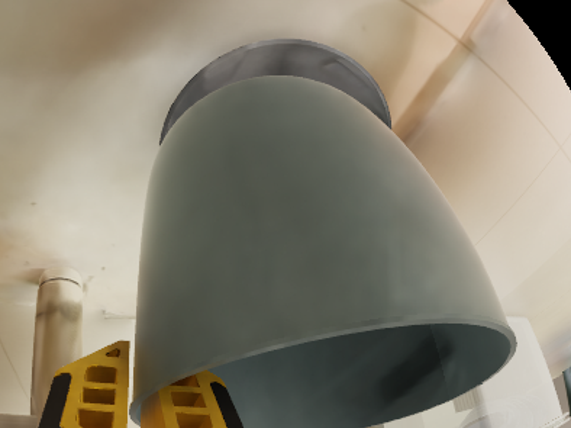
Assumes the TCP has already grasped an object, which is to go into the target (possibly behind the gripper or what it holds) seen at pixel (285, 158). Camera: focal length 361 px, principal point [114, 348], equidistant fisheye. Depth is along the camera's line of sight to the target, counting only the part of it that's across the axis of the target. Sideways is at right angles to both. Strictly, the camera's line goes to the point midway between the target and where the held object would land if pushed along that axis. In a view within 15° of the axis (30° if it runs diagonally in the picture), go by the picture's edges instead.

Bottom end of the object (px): [272, 181]
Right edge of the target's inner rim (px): [388, 111]
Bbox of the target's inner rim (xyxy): [164, 44, 388, 238]
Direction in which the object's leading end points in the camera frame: [0.03, -0.92, 0.39]
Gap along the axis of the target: 26 mm
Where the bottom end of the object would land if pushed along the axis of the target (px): [260, 158]
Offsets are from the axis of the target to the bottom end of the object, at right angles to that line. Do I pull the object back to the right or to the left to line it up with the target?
right
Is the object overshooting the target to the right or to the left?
left
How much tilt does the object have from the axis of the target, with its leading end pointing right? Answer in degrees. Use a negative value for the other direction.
5.0
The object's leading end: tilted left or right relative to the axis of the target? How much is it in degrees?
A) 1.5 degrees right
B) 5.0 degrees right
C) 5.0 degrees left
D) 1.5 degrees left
B
